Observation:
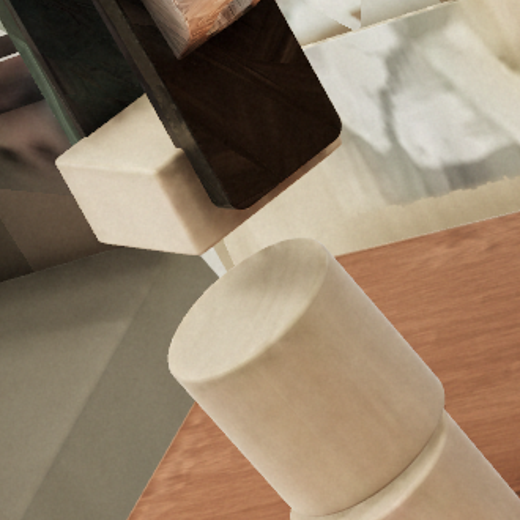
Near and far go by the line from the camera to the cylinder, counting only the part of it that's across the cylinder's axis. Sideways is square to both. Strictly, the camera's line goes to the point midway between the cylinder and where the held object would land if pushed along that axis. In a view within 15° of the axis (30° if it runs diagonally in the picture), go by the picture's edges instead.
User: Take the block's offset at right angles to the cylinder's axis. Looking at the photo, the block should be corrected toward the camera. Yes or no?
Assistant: Yes

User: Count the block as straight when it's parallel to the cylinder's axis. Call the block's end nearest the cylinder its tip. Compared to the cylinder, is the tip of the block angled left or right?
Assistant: Left.

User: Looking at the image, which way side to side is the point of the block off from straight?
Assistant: Left

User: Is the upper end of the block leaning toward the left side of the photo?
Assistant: No

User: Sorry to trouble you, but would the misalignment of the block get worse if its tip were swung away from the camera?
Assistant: No

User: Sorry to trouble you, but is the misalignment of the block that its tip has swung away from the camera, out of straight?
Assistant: No

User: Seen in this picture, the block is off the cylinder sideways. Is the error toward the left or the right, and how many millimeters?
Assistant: Toward the right, 8 mm
